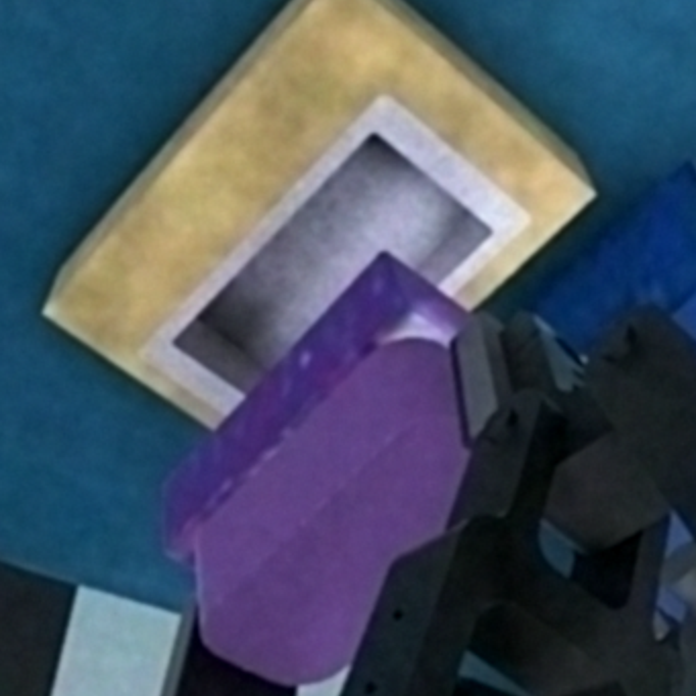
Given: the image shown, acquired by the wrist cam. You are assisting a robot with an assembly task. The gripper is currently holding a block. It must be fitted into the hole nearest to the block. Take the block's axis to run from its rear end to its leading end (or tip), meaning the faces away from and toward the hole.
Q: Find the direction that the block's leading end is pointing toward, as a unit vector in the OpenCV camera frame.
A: [-0.08, -0.48, 0.87]
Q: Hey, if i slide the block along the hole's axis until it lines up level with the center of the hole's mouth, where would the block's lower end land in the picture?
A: (332, 324)
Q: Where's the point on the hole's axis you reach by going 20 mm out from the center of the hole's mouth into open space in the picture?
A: (327, 344)
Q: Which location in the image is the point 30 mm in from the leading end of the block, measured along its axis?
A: (358, 526)
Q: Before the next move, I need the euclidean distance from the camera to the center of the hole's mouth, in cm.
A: 22.4 cm
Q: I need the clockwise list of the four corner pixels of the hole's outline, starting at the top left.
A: (373, 129), (496, 231), (288, 425), (169, 343)
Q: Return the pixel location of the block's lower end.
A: (332, 416)
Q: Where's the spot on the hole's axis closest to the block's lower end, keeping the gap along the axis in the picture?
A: (327, 379)
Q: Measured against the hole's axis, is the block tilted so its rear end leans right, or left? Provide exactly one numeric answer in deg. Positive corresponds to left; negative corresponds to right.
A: -8
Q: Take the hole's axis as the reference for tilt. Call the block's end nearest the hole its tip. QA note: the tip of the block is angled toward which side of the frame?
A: Left
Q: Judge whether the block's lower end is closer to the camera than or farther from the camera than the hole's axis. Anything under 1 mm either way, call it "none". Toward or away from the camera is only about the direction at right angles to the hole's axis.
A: Farther
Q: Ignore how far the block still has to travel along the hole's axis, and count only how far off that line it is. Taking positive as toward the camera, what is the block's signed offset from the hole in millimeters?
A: -8.4 mm
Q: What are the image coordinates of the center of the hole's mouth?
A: (327, 289)
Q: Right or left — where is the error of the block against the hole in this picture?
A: Right
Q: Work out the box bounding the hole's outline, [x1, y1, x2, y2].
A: [169, 129, 496, 425]
